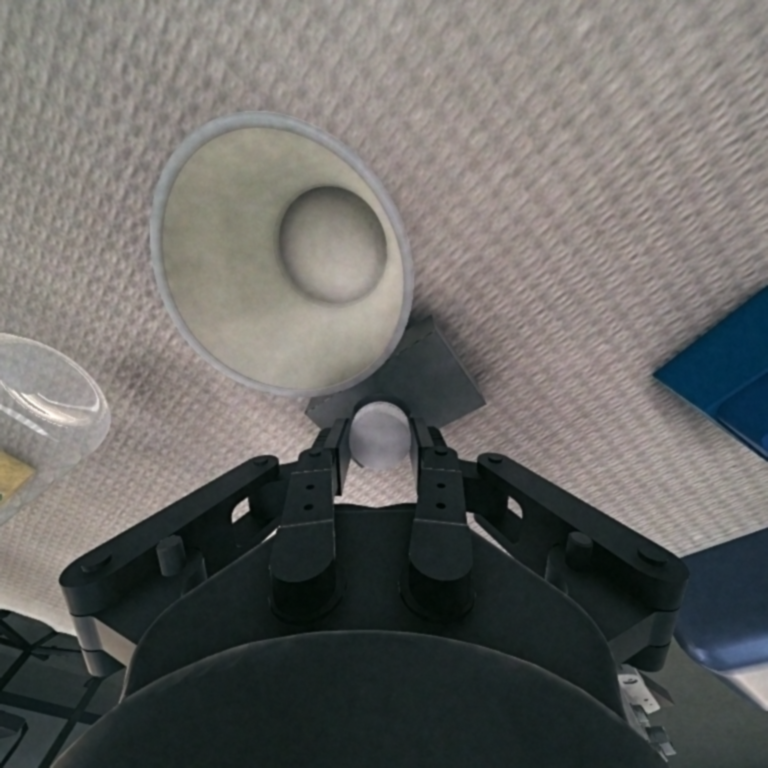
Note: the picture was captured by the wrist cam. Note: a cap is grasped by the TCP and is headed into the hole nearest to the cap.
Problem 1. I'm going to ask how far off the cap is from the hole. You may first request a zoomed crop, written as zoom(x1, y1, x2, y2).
zoom(310, 370, 440, 500)
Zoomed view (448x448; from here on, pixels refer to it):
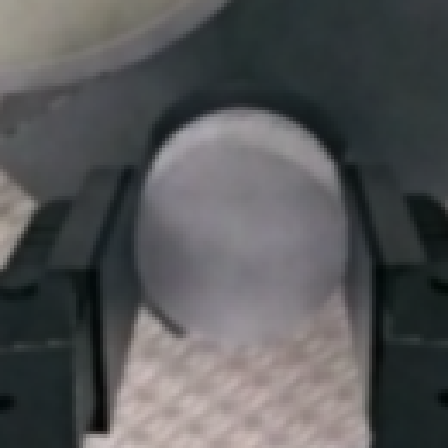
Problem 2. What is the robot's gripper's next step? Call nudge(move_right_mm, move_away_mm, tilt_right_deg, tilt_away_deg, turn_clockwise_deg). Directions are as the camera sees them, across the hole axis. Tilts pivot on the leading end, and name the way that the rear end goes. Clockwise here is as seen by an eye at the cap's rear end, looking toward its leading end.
nudge(0.1, -0.4, -1, 19, 0)
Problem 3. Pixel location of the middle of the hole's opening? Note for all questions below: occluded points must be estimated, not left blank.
(246, 168)
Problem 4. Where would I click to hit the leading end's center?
(243, 204)
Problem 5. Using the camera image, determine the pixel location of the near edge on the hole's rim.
(254, 81)
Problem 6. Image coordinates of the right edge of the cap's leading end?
(342, 212)
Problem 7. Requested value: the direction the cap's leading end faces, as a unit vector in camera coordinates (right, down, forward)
[0.01, -0.21, 0.98]
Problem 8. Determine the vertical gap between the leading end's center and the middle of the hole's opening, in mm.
8.8
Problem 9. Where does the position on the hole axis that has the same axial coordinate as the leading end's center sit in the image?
(244, 202)
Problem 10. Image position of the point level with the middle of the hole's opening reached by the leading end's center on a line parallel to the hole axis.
(245, 170)
